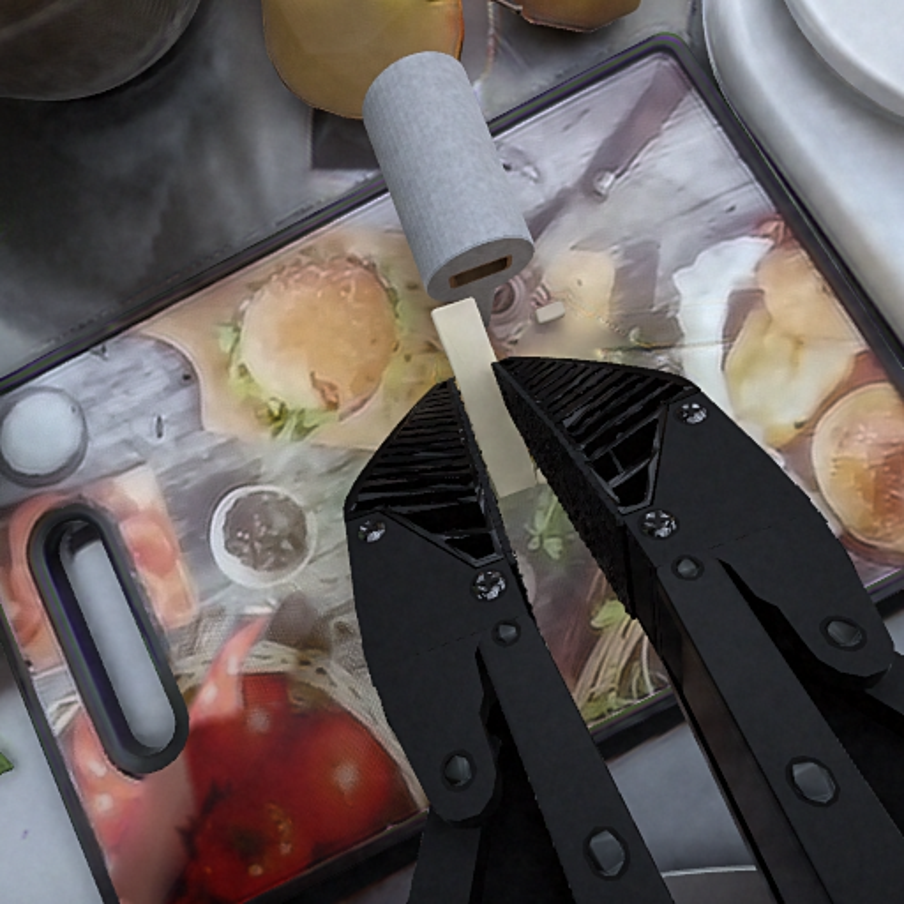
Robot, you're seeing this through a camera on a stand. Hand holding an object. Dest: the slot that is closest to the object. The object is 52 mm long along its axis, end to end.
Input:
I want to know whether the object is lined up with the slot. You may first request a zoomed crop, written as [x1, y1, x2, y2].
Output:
[340, 210, 600, 470]
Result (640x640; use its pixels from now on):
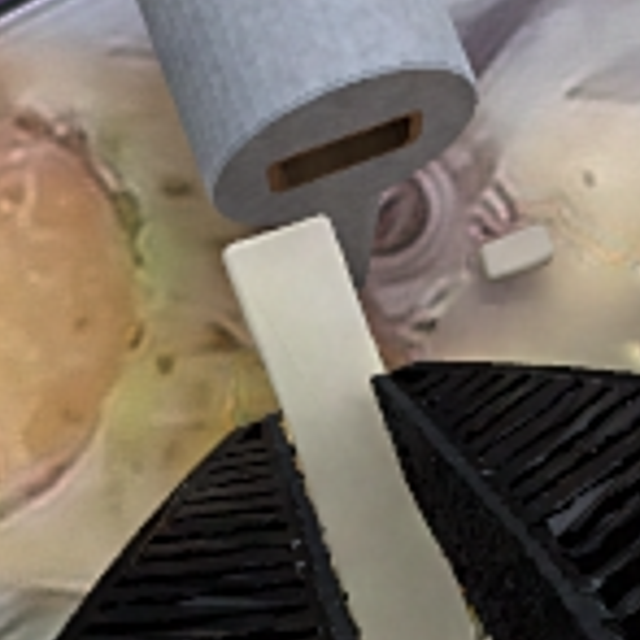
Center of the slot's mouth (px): (344, 153)
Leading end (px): (272, 230)
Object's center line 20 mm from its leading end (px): (337, 415)
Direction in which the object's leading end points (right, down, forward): [-0.34, -0.92, -0.18]
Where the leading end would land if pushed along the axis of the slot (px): (252, 176)
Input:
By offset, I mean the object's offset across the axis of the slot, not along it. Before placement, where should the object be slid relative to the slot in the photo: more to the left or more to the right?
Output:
It should be slid more to the right.
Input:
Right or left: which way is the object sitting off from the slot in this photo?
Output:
left
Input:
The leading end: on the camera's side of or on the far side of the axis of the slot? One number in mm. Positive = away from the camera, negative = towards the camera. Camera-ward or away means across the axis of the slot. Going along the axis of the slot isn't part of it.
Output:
-3.8
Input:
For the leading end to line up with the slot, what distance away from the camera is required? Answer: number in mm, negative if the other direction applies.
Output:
3.8
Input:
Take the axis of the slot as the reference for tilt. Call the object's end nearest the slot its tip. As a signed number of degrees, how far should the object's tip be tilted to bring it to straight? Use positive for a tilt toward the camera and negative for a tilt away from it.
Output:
-17.2°
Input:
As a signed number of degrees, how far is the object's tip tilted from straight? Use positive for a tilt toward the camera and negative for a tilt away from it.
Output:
+17.2°
